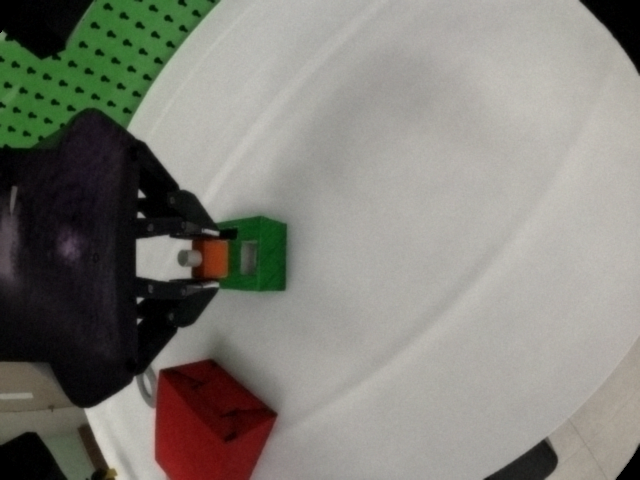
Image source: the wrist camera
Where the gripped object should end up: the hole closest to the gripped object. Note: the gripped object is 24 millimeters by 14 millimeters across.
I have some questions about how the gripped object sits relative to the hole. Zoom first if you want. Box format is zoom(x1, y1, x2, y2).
zoom(160, 190, 310, 340)
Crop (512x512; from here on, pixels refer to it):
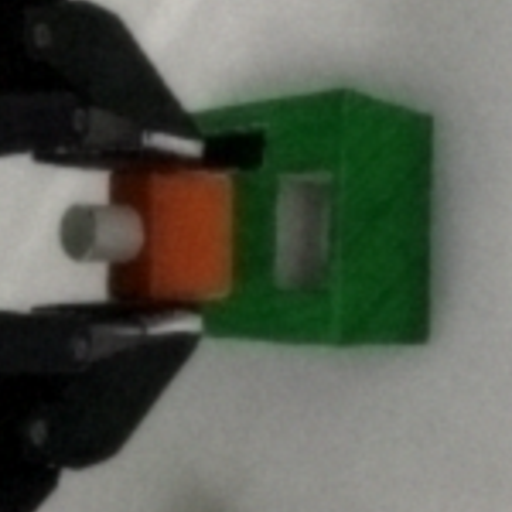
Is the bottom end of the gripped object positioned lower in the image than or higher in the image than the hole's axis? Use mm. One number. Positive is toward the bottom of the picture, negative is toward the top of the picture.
3
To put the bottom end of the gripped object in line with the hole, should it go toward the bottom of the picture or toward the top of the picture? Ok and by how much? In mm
3 mm up
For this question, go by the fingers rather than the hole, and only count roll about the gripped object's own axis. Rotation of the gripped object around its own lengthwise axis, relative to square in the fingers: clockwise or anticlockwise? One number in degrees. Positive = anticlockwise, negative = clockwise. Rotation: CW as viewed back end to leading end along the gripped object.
-0.2
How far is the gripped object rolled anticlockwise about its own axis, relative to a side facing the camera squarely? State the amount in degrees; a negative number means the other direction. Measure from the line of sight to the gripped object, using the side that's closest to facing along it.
0.3
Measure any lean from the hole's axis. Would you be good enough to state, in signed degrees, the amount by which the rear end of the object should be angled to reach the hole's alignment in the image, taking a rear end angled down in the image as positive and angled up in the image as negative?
-3.1°
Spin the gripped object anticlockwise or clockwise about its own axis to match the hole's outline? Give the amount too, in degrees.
0.9° anticlockwise
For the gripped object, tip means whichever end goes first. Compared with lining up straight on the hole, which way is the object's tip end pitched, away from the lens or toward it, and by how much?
Away from the lens, 7.7°
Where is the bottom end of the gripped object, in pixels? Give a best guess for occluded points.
(211, 235)
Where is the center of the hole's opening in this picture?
(299, 230)
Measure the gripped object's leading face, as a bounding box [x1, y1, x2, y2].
[188, 177, 236, 294]
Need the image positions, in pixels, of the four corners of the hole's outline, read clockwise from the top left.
(276, 173), (329, 169), (325, 291), (271, 289)
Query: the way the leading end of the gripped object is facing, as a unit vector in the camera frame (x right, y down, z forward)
[0.34, 0.07, 0.94]
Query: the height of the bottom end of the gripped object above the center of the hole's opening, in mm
26
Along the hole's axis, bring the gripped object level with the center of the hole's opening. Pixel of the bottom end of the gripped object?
(299, 244)
